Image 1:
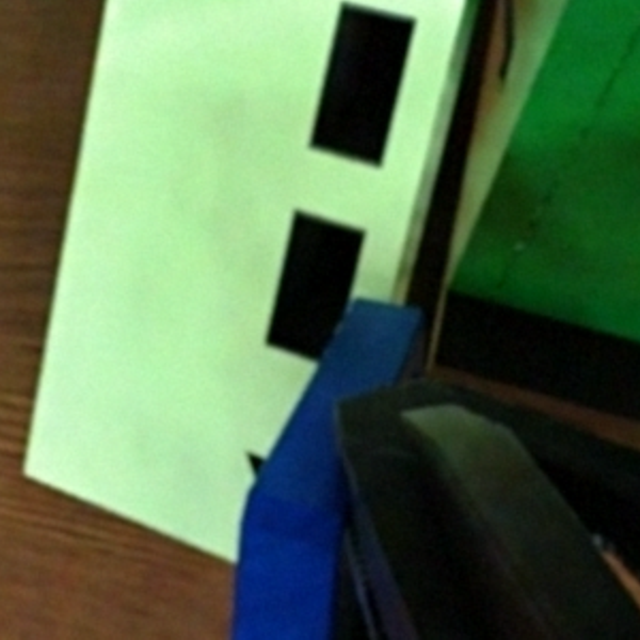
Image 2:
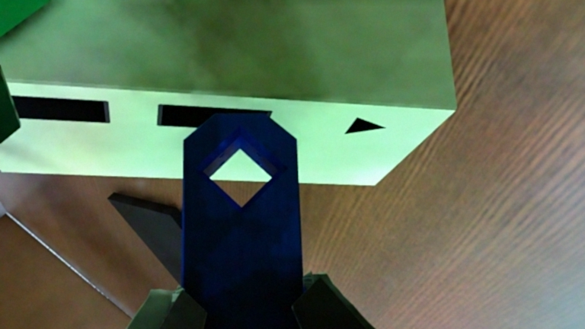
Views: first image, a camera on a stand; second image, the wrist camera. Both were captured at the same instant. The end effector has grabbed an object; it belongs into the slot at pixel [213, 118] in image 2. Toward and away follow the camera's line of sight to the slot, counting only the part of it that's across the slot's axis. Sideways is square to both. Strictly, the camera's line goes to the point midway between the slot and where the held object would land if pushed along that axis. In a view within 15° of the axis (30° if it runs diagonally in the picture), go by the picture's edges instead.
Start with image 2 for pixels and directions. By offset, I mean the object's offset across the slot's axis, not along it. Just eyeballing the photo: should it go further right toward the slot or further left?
It should go further left.

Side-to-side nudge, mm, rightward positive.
-4.5 mm

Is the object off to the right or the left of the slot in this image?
The right

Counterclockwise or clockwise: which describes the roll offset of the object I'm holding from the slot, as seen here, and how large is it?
Counterclockwise, 8°.

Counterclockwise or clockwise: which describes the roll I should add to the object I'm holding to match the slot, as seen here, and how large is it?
Clockwise, 8°.

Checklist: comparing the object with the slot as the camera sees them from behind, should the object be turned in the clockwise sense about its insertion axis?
Yes

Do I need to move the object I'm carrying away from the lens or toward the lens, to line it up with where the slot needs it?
I need to move it away from the lens.

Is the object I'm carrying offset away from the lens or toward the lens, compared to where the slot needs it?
It's offset toward the lens.

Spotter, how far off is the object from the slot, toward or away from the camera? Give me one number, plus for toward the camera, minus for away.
+11.2 mm
